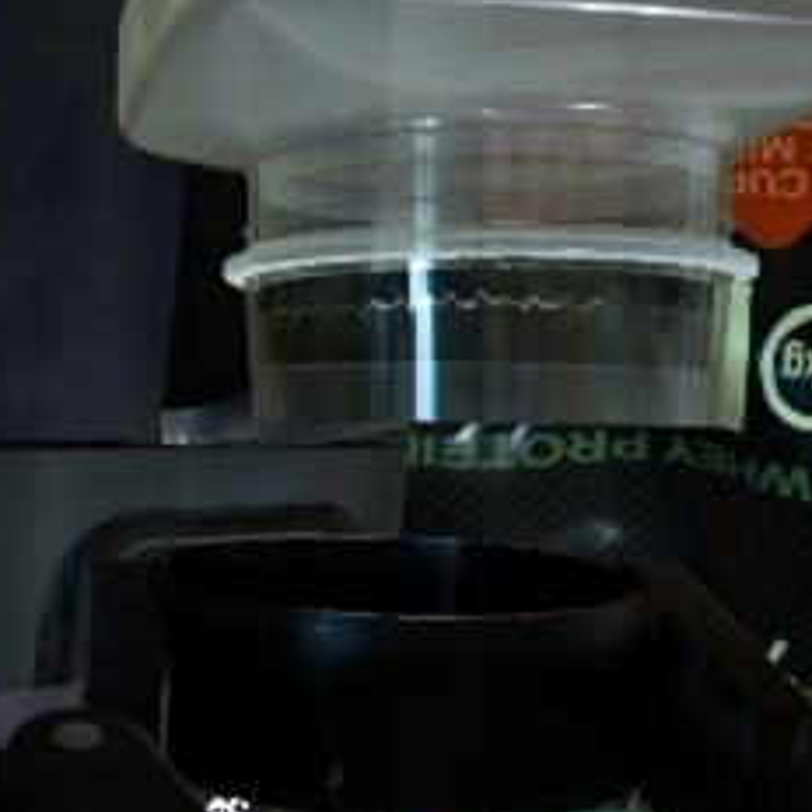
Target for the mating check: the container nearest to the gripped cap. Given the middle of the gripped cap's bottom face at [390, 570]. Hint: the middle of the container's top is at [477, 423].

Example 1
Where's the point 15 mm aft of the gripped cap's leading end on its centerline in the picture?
[388, 706]

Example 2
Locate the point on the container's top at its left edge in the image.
[252, 419]

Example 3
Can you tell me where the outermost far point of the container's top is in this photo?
[472, 423]

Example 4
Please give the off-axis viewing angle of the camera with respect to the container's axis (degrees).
90 degrees

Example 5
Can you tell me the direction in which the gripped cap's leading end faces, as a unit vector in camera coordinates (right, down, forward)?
[0.01, -1.00, -0.04]

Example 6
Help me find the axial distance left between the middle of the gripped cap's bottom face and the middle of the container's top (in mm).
16.3 mm

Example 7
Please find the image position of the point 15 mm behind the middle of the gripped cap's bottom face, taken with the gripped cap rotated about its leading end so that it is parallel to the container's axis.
[388, 708]

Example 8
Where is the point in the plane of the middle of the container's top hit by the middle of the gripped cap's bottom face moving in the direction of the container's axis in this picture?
[392, 421]

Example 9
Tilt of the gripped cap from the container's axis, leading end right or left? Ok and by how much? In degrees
0 degrees

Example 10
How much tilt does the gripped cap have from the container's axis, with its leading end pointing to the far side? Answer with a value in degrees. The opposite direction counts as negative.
-4

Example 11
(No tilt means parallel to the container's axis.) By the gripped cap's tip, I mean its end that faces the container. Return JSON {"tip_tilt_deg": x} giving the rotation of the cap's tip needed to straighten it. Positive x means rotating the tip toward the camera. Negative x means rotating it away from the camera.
{"tip_tilt_deg": -4}
